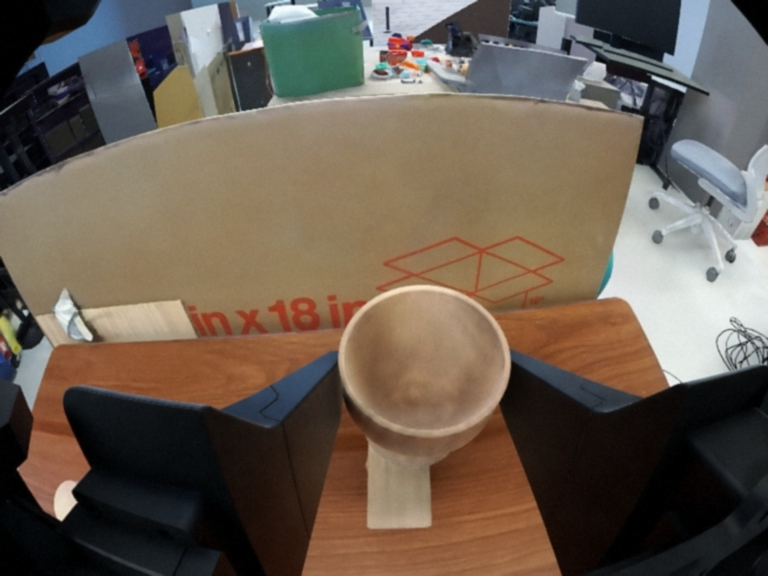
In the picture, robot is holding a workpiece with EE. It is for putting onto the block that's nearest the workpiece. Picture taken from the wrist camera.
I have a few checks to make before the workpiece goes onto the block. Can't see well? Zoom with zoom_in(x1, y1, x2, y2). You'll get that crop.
zoom_in(250, 206, 620, 576)
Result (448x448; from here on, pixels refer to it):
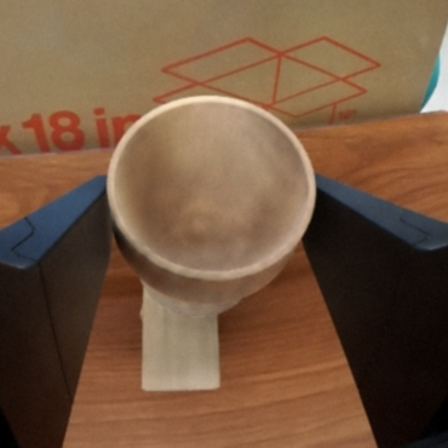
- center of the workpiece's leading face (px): [198, 257]
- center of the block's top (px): [179, 279]
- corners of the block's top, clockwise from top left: [144, 183], [210, 182], [221, 388], [140, 390]
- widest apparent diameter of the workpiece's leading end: 123 px
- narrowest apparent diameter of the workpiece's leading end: 114 px
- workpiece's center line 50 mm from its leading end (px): [209, 192]
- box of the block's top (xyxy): [140, 182, 221, 390]
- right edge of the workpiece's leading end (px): [259, 261]
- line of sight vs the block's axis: 16°
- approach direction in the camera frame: [0.03, 0.64, 0.77]
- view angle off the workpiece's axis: 18°
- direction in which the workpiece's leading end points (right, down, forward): [0.02, 0.63, 0.78]
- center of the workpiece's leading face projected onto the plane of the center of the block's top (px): [194, 282]

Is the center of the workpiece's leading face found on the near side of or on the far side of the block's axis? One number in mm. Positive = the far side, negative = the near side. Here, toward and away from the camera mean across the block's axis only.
-0.8

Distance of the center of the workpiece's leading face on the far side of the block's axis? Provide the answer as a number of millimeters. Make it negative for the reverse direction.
-0.8

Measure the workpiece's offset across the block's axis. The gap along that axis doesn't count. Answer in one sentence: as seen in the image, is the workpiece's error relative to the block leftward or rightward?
Its error is rightward.

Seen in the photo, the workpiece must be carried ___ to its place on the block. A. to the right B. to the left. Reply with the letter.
B

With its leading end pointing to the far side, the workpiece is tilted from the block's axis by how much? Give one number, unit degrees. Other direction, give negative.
+1

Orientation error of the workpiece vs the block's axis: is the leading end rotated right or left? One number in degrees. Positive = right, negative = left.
-1
